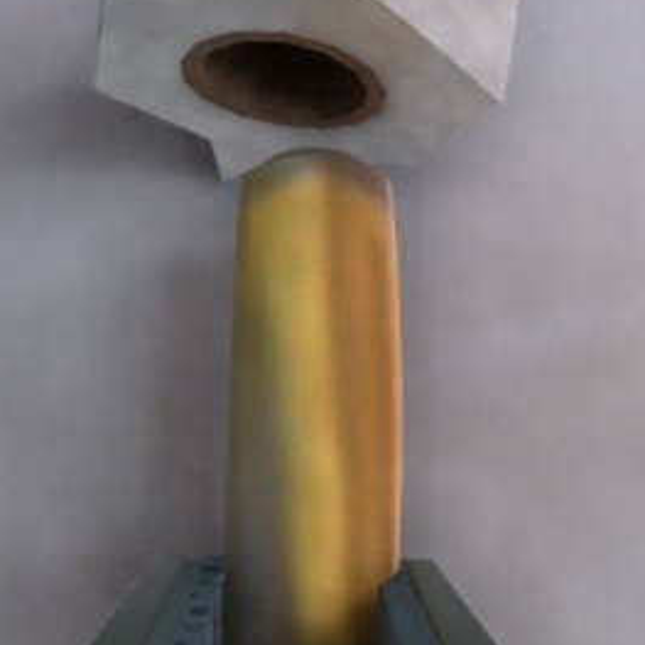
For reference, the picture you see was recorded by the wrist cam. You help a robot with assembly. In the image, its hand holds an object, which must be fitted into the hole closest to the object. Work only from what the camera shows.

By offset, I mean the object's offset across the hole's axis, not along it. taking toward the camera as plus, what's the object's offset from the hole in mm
-4.3 mm
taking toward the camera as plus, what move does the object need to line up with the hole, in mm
+4.3 mm
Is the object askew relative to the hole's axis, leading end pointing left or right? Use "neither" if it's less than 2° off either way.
Left
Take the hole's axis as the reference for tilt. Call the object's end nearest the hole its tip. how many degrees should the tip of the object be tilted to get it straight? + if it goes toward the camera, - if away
+2°
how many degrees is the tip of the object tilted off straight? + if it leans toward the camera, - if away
-2°
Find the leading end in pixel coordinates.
(319, 166)
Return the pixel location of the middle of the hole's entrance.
(282, 84)
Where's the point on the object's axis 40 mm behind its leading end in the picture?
(299, 528)
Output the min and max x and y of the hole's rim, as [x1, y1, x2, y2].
[198, 41, 366, 120]
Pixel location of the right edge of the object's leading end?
(383, 173)
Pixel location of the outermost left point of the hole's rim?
(196, 71)
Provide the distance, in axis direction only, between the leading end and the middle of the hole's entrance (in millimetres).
7.3 mm
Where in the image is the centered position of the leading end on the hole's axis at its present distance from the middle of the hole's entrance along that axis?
(268, 141)
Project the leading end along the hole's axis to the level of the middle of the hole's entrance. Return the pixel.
(331, 111)
